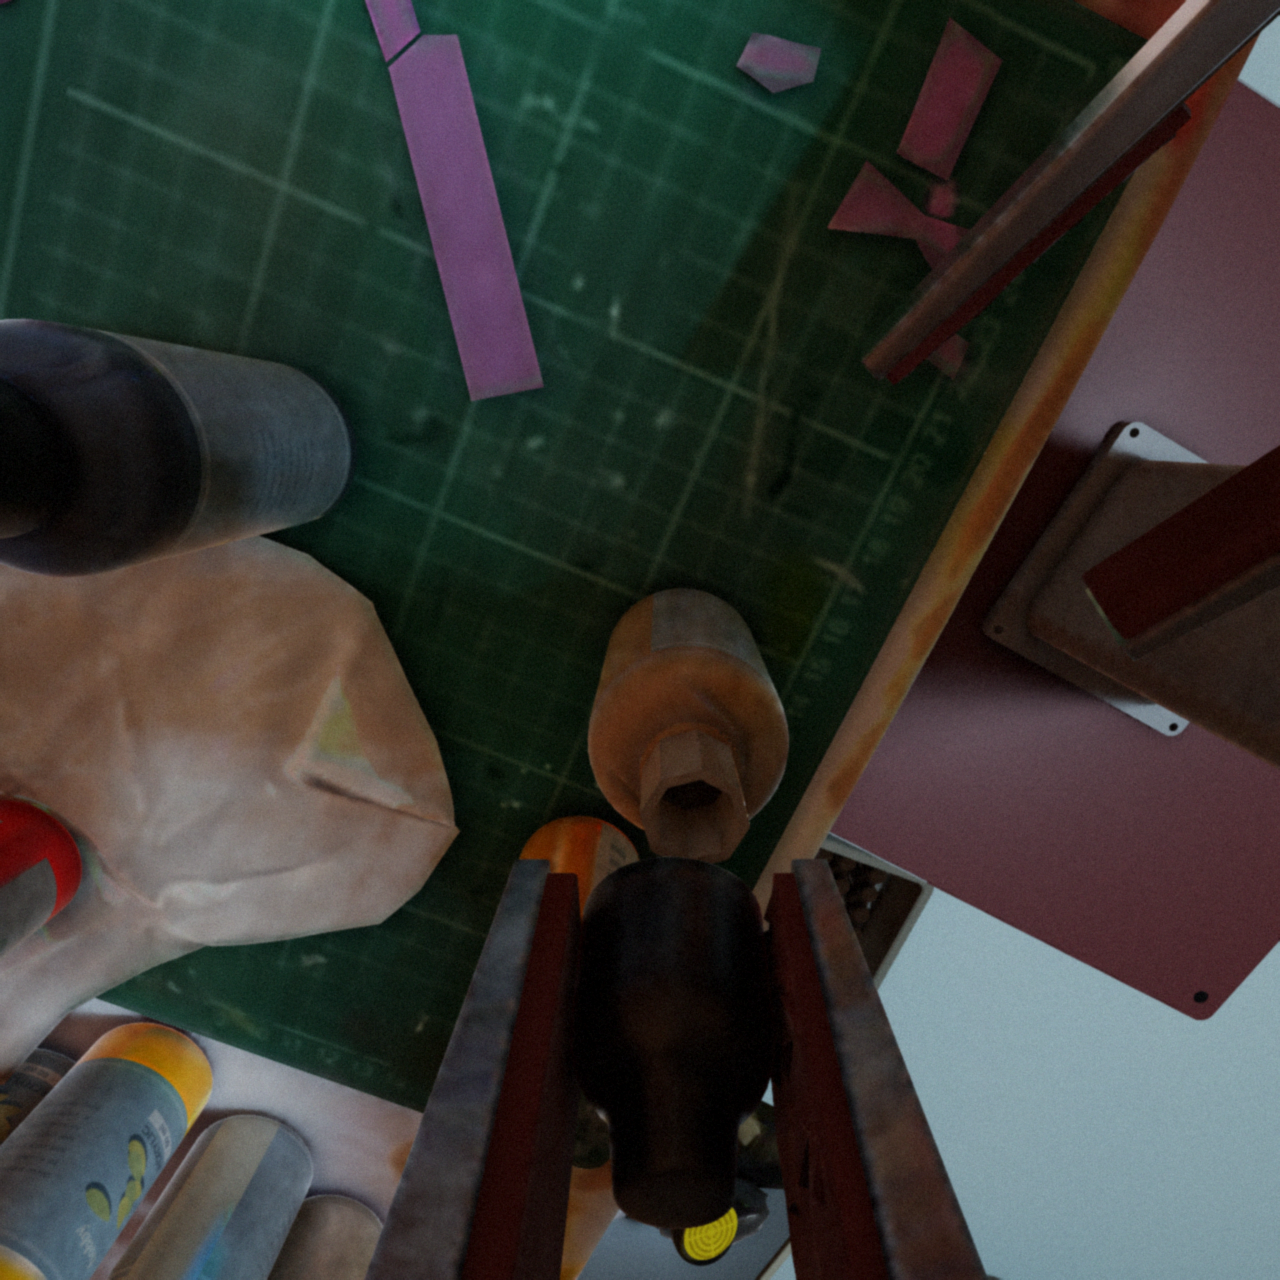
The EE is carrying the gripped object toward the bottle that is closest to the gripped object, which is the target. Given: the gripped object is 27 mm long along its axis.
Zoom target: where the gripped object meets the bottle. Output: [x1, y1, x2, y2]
[410, 600, 1080, 1270]
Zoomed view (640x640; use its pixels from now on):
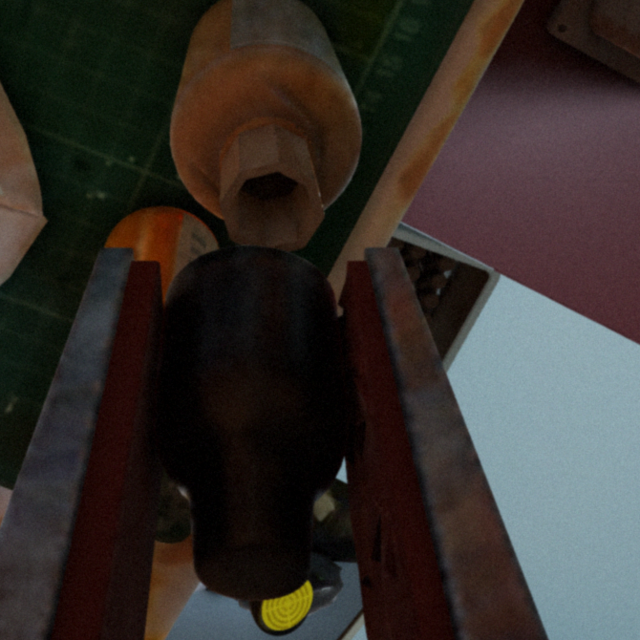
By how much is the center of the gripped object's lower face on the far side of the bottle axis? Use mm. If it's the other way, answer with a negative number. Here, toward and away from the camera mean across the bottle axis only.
0
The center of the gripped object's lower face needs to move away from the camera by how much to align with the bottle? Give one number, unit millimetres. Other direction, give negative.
0
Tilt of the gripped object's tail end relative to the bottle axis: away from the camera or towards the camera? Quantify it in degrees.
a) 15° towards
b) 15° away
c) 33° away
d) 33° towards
b
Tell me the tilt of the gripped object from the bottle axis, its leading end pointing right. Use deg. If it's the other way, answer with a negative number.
2
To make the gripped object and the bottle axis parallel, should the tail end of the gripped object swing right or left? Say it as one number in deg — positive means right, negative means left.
2
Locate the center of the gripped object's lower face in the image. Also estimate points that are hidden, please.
(250, 303)
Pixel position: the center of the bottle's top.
(272, 210)
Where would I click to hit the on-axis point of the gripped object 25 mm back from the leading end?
(250, 546)
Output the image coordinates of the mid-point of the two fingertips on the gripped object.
(249, 333)
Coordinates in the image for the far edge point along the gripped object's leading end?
(254, 358)
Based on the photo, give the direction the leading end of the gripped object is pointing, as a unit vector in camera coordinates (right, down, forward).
[0.03, -0.50, 0.86]
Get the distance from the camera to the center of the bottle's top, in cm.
10.6 cm
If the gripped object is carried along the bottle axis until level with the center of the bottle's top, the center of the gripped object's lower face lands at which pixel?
(247, 212)
